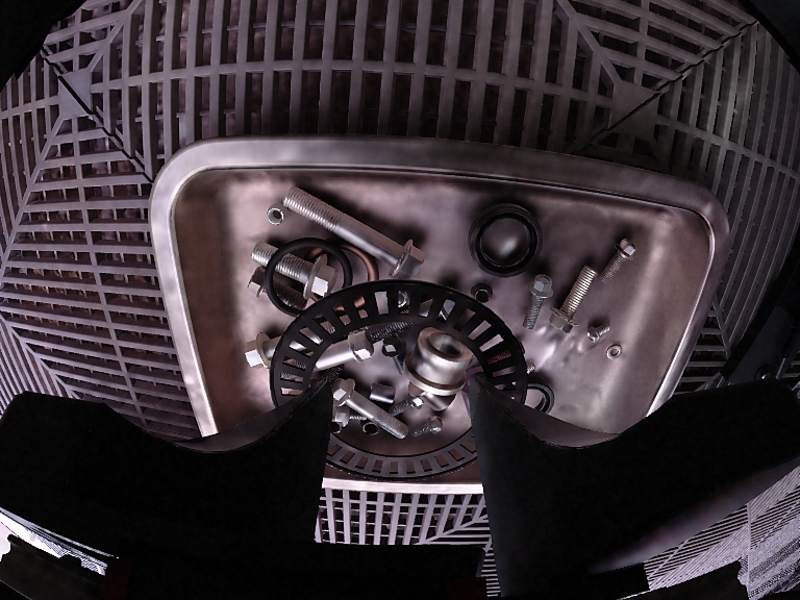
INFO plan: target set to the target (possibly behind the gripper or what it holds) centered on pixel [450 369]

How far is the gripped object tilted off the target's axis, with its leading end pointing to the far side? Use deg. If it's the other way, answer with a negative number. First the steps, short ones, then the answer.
If it were straight, the gripped object would be seen about 41° from end-on
It's seen about 40° from end-on
Its rear end leans 41 - 40 = 1° to the near side, so its leading end points to the far side
=> +1

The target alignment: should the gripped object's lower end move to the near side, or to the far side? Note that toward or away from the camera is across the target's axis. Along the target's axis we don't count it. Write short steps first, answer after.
Leading end at (398, 397), target at (450, 369)
Gap along the axis ≈ 30.4 mm
Pushed straight in, it lands at (399, 350)
Its miss has a component of 23.0 px to the near side
Scale that way ≈ 1.86 px/mm
Offset = 23.0 / 1.86 = 12.4 mm
=> Far side

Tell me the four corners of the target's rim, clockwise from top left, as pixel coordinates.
(163, 170), (725, 216), (614, 474), (228, 465)

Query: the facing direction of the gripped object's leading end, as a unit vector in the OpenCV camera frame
[0.01, -0.45, 0.89]

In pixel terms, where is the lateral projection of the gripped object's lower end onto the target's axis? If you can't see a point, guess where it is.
(457, 416)

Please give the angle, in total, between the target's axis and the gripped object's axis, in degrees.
1
